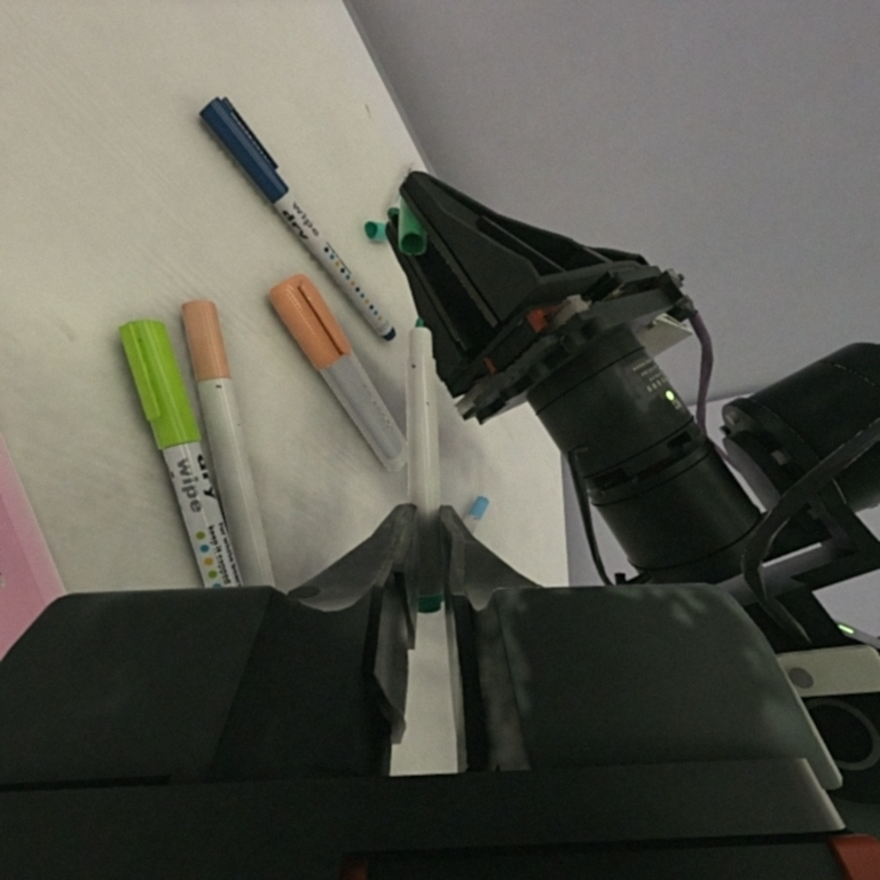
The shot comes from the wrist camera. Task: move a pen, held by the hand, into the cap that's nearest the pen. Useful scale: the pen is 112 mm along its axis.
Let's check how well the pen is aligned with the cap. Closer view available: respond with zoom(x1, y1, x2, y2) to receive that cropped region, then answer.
zoom(300, 210, 560, 470)
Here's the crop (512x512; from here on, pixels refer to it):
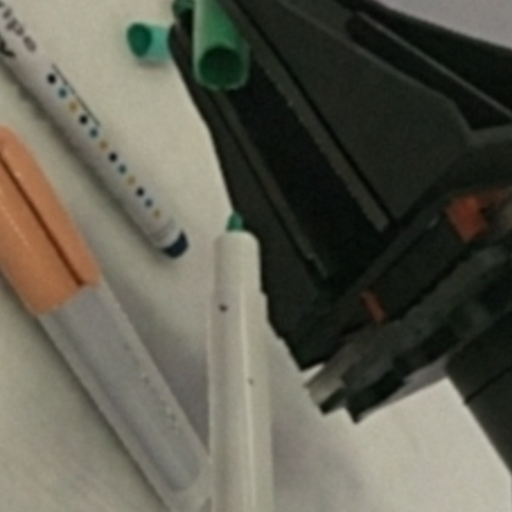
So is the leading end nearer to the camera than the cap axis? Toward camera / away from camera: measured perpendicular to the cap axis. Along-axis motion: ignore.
No
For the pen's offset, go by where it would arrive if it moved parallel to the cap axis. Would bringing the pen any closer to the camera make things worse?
No
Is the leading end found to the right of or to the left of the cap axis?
Right
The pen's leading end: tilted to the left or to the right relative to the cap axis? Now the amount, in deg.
1.1° left
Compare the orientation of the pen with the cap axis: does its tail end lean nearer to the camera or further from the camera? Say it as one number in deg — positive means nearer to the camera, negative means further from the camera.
-15.8
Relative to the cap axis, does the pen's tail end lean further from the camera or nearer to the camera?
Further
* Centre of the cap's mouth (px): [221, 67]
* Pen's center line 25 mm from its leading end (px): [237, 328]
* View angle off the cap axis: 36.8°
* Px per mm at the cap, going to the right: 4.6
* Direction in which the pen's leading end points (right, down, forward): [-0.04, -0.98, 0.18]
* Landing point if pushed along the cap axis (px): [232, 96]
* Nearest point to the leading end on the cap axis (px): [221, 186]
